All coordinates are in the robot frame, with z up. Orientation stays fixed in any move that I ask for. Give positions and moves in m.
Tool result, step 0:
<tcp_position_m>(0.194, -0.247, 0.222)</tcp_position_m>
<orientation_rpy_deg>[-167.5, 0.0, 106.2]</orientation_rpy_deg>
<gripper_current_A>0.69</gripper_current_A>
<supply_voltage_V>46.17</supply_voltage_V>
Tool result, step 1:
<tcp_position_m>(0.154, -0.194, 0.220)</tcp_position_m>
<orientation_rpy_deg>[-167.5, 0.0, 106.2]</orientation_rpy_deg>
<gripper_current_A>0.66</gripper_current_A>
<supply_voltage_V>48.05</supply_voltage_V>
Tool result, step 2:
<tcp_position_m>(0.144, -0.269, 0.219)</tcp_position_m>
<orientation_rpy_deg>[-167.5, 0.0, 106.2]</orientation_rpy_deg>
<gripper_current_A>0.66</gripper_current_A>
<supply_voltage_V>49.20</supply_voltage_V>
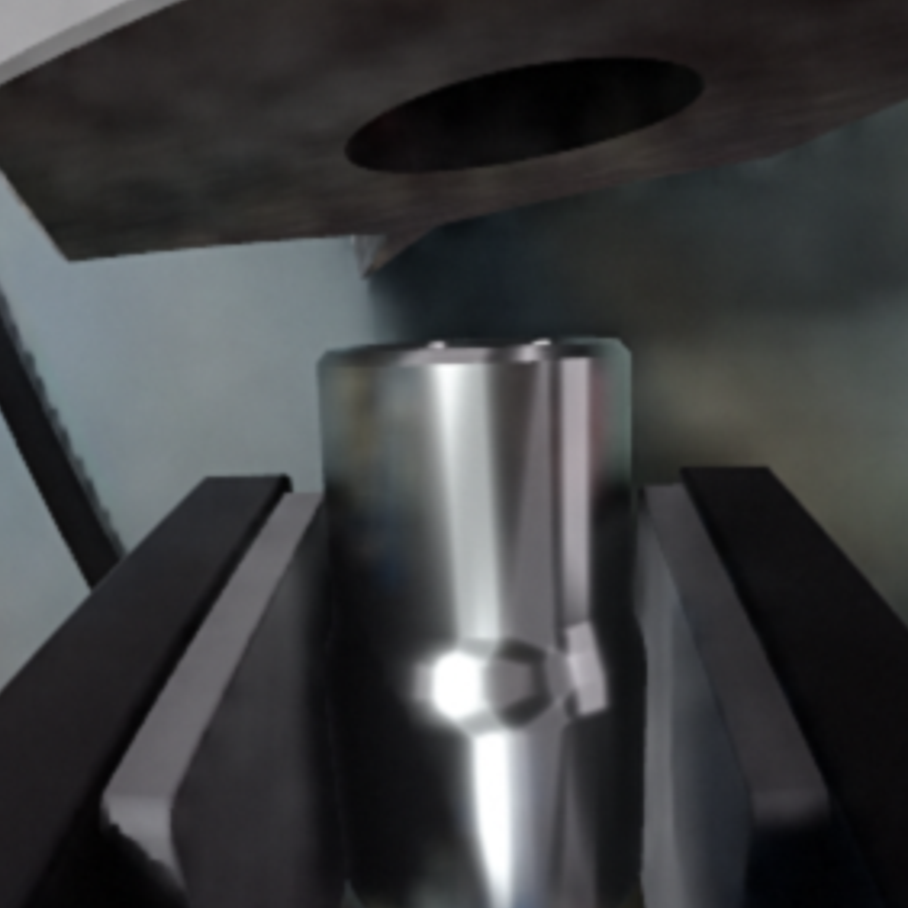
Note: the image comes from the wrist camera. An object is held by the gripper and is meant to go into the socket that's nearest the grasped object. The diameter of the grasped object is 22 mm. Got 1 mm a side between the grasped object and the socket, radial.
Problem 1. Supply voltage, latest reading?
49.20 V
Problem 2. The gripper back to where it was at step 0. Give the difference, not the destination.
(0.050, 0.022, 0.003)
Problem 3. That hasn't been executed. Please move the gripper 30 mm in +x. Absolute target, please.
(0.174, -0.269, 0.219)
